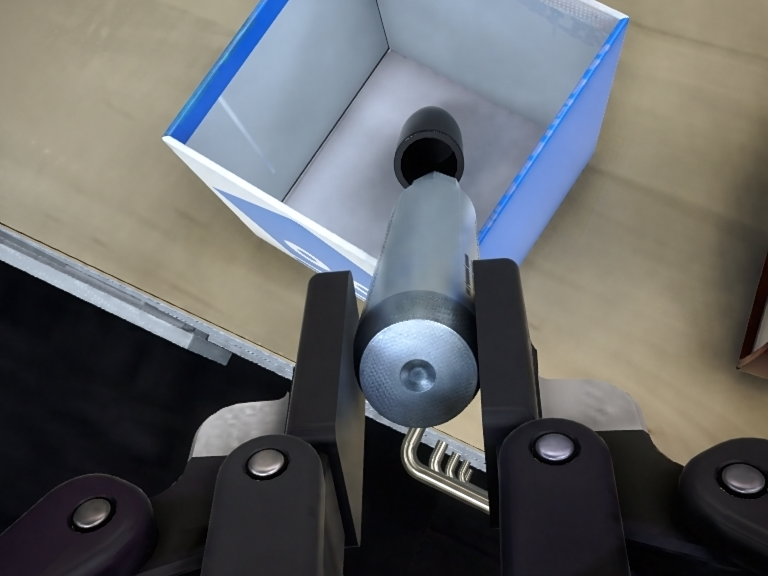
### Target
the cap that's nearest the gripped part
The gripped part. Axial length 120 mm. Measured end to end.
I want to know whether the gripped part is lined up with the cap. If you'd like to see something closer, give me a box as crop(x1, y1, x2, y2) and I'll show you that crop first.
crop(280, 80, 550, 350)
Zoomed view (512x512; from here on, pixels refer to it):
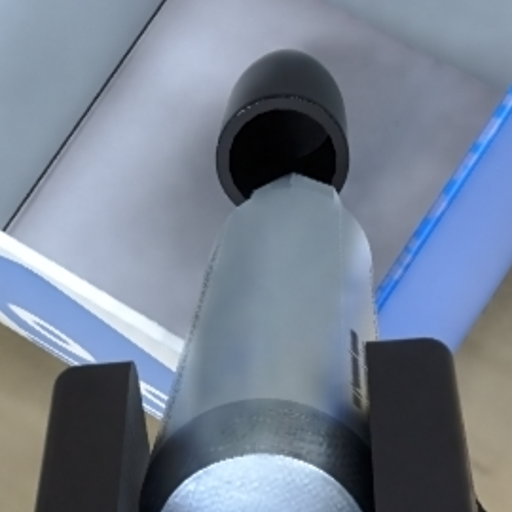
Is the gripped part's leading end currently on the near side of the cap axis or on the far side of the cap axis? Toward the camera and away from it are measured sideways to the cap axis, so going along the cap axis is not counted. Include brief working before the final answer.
Leading end at [295, 228], cap at [282, 161]
Gap along the axis ≈ 35.3 mm
Pushed straight in, it lands at [298, 158]
Its miss has a component of 4.0 px to the near side
Scale that way ≈ 5.89 px/mm
Offset = 4.0 / 5.89 = 0.7 mm
Answer: Near side
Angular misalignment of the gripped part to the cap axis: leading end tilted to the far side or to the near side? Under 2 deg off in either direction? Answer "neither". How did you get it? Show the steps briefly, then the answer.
If it were straight, the gripped part would be seen about 19° from end-on
It's seen about 13° from end-on
Its back end leans 19 - 13 = 6° to the near side, so its leading end points to the far side
Answer: Far side
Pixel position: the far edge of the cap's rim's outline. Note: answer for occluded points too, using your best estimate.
[279, 213]
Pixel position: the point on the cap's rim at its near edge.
[285, 108]
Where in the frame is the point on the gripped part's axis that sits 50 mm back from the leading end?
[284, 324]
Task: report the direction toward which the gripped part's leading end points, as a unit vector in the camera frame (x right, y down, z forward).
[0.08, -0.32, 0.94]
